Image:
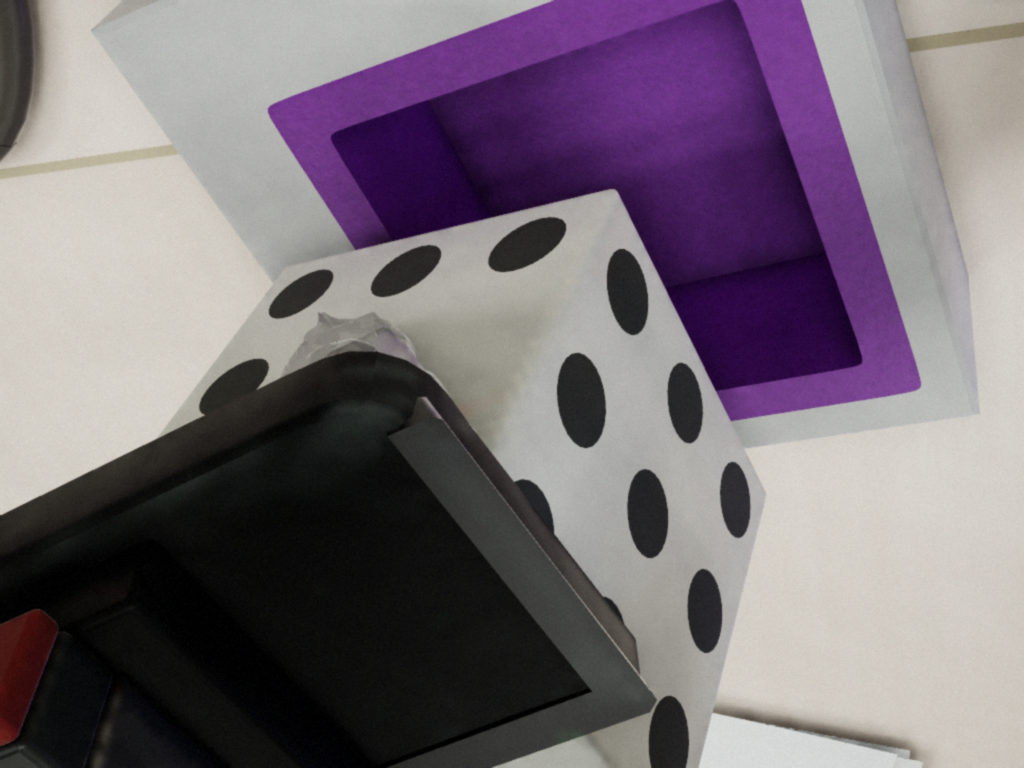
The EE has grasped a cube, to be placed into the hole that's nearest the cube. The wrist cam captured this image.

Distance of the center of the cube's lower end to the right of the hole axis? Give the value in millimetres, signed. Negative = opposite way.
-5
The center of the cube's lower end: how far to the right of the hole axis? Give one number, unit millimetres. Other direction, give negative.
-5
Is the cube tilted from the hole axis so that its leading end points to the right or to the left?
right
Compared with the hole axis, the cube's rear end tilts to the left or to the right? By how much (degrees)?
6° left
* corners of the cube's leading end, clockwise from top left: [284, 263], [617, 183], [770, 493], [463, 513]
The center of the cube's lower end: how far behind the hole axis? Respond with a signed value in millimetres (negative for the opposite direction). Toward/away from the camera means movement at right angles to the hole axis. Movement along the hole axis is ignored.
17
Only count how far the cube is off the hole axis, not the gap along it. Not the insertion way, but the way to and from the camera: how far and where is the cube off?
17 mm too far from the camera
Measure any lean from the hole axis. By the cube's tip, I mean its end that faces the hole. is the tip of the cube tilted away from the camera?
no
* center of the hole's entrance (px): [600, 251]
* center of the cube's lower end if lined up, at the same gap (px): [584, 306]
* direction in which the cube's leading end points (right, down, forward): [0.33, -0.68, 0.65]
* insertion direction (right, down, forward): [0.23, -0.68, 0.69]
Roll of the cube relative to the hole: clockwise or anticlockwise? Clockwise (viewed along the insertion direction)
anticlockwise
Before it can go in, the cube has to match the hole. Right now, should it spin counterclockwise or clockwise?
clockwise
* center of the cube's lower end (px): [526, 378]
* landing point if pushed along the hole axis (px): [544, 324]
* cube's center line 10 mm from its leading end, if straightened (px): [511, 425]
